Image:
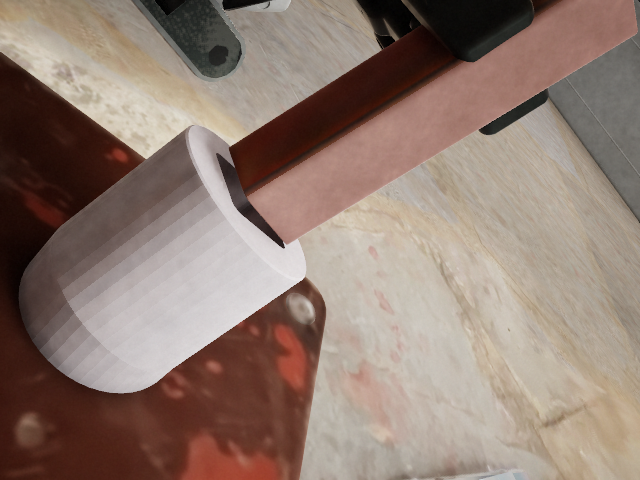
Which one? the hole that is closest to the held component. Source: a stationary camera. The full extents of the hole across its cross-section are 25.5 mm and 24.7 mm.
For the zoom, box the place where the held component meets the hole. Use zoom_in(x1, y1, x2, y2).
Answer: zoom_in(80, 0, 460, 380)
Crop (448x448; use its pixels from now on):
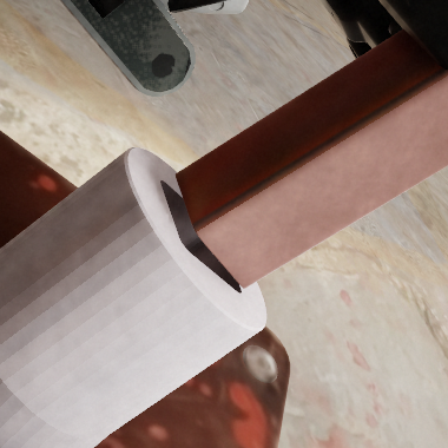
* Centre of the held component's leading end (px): [209, 231]
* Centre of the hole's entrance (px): [201, 236]
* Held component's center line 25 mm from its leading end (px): [299, 175]
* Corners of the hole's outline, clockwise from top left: [158, 175], [217, 229], [244, 297], [182, 246]
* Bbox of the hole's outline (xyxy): [158, 175, 244, 297]
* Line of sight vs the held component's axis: 80.0°
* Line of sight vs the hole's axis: 75.2°
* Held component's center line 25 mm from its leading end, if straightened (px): [294, 169]
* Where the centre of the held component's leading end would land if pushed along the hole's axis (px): [201, 237]
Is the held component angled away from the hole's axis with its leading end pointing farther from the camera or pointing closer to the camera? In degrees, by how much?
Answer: 4.0° closer
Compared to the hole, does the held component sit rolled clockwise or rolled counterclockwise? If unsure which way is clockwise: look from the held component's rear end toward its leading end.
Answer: Clockwise
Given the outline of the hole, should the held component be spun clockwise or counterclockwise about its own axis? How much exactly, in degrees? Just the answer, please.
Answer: 3.3° counterclockwise
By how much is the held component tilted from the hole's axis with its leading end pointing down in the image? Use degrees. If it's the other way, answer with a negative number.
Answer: -4.3
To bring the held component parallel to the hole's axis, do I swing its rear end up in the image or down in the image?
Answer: Up
